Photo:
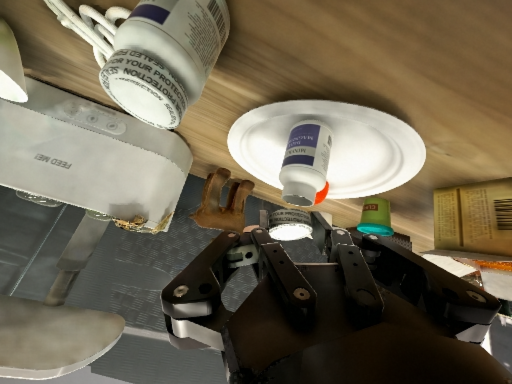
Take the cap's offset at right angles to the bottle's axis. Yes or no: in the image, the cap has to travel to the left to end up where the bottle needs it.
No

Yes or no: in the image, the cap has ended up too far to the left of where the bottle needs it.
Yes

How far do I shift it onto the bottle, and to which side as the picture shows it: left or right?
5.0 mm to the right

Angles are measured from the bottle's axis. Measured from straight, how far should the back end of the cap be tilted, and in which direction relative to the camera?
14.5°, away from the camera

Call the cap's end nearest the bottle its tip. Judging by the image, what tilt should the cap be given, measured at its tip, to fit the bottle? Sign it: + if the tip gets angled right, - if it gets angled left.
17.2°
